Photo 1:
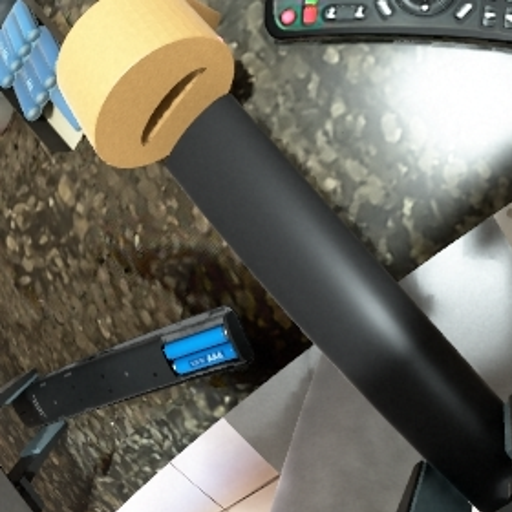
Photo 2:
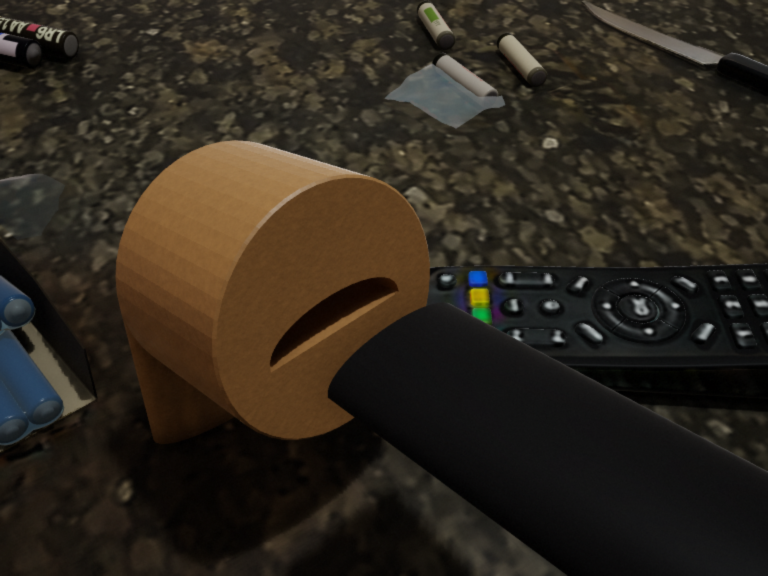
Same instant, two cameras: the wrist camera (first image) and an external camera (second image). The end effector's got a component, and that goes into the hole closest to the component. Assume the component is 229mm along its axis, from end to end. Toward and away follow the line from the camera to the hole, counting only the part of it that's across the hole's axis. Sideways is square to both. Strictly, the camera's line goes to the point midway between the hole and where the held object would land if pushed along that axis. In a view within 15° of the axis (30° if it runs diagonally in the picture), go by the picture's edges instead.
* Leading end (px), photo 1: (191, 130)
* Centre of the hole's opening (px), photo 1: (166, 105)
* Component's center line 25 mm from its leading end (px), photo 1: (228, 175)
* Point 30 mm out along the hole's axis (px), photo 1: (204, 153)
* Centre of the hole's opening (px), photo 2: (335, 312)
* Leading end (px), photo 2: (393, 338)
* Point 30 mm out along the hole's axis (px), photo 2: (428, 359)
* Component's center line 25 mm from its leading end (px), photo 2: (480, 389)
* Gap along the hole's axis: 17.9 mm
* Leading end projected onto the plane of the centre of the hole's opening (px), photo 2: (340, 311)
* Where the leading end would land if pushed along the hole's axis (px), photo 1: (170, 103)

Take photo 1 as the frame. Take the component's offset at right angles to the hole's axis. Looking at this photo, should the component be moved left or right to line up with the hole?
It should be moved left.

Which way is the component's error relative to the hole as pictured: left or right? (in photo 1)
Right

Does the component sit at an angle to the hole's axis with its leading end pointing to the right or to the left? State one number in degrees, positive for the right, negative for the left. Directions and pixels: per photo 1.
0

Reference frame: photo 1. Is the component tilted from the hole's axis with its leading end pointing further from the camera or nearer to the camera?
Nearer

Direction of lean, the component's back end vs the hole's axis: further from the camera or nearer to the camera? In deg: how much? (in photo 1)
4° further
